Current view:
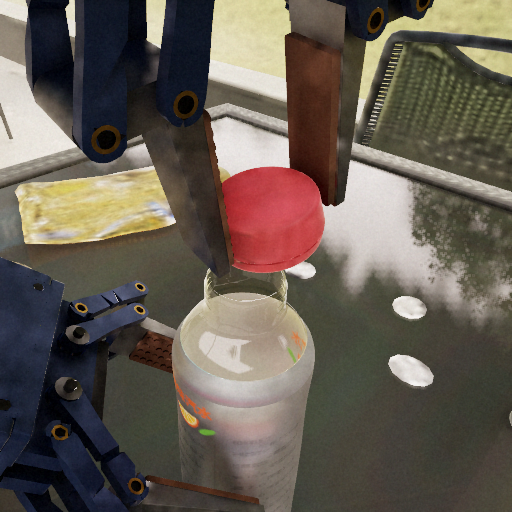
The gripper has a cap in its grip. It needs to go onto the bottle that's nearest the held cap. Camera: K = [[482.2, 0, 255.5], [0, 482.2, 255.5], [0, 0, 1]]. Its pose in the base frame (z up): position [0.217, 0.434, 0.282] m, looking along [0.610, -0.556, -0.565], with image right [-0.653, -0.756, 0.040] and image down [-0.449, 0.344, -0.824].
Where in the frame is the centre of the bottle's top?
[246, 276]
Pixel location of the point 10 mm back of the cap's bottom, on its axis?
[265, 214]
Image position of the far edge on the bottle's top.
[247, 253]
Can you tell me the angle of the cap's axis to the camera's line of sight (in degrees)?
49
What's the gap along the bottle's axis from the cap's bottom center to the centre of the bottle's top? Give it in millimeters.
18 mm
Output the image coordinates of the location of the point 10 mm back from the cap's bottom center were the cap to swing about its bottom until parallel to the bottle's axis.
[270, 212]
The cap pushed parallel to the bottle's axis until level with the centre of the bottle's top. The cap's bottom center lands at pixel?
[266, 278]
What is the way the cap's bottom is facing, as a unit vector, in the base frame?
[0.01, -0.23, -0.97]
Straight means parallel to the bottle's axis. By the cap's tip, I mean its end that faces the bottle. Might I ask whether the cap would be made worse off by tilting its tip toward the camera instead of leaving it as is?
No
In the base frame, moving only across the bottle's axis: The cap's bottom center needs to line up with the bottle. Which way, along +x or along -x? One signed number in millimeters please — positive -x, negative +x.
-6
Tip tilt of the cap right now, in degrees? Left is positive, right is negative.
-9°
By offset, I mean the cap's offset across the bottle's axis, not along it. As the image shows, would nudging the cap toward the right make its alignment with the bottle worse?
Yes
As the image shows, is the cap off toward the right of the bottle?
Yes
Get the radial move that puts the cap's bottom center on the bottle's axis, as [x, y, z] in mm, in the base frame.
[5.6, 5.0, 0.0]
